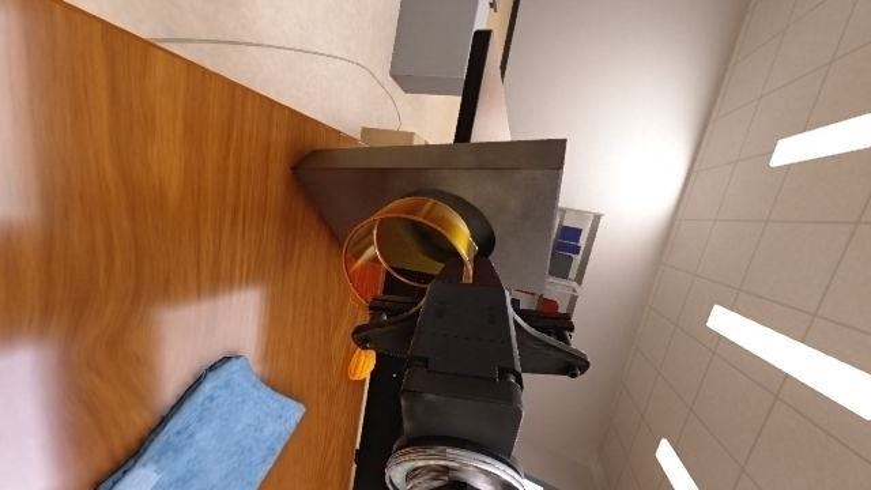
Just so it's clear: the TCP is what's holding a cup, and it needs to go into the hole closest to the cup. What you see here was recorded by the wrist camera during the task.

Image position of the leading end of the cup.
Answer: [421, 245]

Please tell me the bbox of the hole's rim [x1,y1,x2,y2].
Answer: [394, 188, 495, 266]

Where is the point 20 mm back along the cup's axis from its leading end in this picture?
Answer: [414, 259]

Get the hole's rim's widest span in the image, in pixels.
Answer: 107

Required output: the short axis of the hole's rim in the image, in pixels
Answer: 68

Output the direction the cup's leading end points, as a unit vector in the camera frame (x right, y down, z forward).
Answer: [0.22, -0.49, 0.85]

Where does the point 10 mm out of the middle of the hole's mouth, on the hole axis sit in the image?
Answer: [437, 241]

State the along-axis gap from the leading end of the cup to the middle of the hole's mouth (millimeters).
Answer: 21

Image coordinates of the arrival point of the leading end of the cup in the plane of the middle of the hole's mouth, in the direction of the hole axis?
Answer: [432, 226]

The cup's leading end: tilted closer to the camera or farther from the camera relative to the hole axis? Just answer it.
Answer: Farther

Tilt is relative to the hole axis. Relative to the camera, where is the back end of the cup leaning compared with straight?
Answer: Toward the camera
